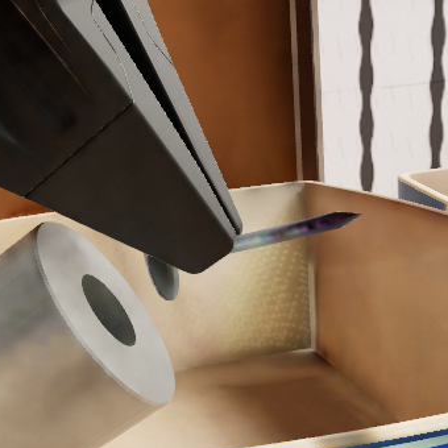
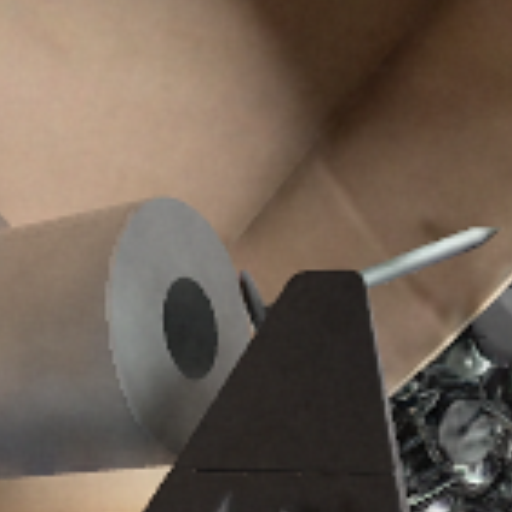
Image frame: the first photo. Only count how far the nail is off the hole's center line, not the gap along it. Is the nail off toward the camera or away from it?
away

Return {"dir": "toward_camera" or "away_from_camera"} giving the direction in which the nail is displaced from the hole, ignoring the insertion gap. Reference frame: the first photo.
{"dir": "away_from_camera"}

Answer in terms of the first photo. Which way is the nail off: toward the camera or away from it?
Away from the camera, 2.8 mm.

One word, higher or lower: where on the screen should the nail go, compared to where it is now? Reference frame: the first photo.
lower

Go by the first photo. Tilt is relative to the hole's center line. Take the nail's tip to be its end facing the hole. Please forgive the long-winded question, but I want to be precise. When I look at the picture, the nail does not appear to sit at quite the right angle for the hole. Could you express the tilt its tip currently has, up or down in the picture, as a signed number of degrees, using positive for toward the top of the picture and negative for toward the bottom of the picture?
+21°

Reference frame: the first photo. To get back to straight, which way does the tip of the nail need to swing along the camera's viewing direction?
Toward the camera

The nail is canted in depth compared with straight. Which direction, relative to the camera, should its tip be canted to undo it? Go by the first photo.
Toward the camera
